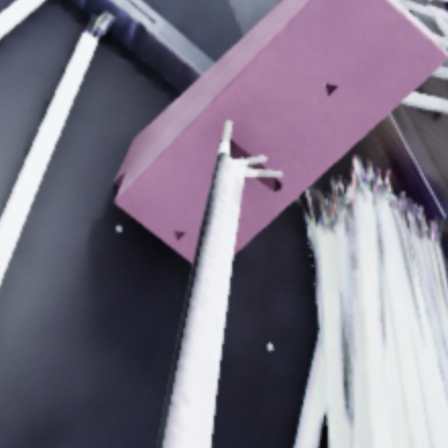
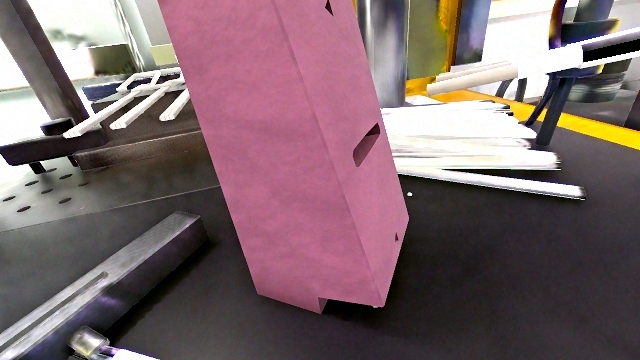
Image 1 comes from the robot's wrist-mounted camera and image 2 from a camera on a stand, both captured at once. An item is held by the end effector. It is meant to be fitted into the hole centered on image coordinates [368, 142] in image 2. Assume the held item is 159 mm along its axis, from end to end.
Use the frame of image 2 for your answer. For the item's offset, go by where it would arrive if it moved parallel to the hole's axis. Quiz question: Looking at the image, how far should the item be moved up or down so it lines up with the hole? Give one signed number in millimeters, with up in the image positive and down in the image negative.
-10 mm
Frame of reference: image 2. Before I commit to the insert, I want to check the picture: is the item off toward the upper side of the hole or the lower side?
It's off toward the upper side in the picture.
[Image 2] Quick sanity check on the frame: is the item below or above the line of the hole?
Above
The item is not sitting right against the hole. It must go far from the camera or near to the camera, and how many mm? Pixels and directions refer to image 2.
Far from the camera, by 13 mm.
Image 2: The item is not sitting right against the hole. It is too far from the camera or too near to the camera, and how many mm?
Too near to the camera, by 13 mm.
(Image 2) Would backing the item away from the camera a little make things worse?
No
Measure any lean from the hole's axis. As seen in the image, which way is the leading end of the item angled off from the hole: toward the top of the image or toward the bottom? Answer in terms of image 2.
top
